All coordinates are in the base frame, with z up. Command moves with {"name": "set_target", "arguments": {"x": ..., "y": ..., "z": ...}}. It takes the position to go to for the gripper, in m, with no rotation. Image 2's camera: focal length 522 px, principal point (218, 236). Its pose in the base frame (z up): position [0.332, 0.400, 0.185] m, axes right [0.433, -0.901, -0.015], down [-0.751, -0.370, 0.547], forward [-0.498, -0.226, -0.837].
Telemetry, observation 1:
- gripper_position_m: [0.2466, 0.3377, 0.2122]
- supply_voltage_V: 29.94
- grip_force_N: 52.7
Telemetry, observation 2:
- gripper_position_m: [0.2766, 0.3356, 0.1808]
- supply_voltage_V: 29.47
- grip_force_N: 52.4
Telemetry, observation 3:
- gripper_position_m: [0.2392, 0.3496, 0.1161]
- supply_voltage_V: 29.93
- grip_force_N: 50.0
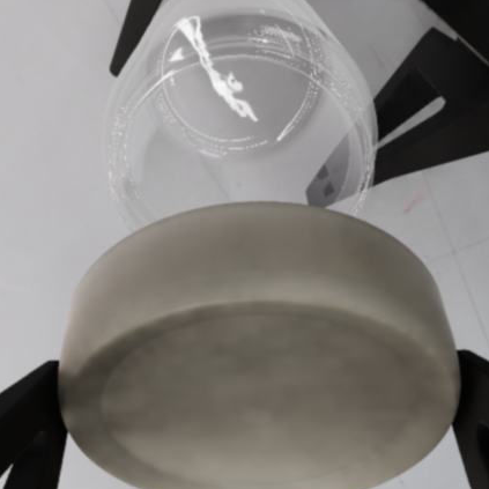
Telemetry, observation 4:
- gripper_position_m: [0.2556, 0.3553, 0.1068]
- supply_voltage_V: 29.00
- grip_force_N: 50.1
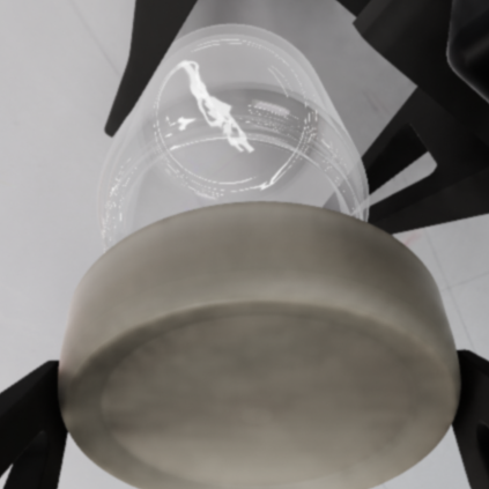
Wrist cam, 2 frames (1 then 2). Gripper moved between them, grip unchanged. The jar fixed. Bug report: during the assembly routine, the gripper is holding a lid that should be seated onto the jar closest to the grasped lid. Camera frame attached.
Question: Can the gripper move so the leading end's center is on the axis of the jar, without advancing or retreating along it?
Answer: {"name": "set_target", "arguments": {"x": 0.2564, "y": 0.3606, "z": 0.1068}}
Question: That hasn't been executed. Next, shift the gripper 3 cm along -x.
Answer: {"name": "set_target", "arguments": {"x": 0.2256, "y": 0.3553, "z": 0.1068}}
